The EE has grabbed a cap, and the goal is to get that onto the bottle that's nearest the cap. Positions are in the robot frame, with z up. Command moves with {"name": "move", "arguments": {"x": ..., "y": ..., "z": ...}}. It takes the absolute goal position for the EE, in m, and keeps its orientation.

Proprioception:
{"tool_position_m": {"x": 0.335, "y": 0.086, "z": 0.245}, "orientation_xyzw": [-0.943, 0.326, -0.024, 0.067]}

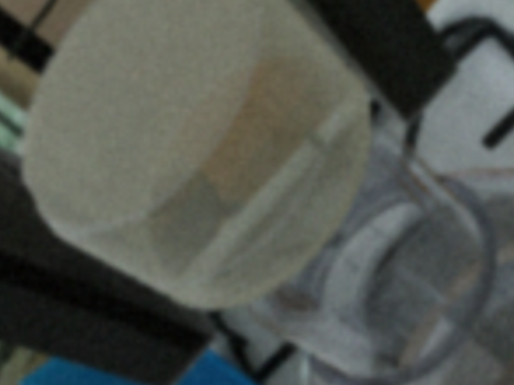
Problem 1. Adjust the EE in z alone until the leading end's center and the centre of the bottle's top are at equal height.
{"name": "move", "arguments": {"x": 0.335, "y": 0.086, "z": 0.233}}

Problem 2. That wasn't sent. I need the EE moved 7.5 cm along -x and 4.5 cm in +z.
{"name": "move", "arguments": {"x": 0.260, "y": 0.086, "z": 0.290}}

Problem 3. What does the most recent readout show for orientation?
[-0.943, 0.326, -0.024, 0.067]
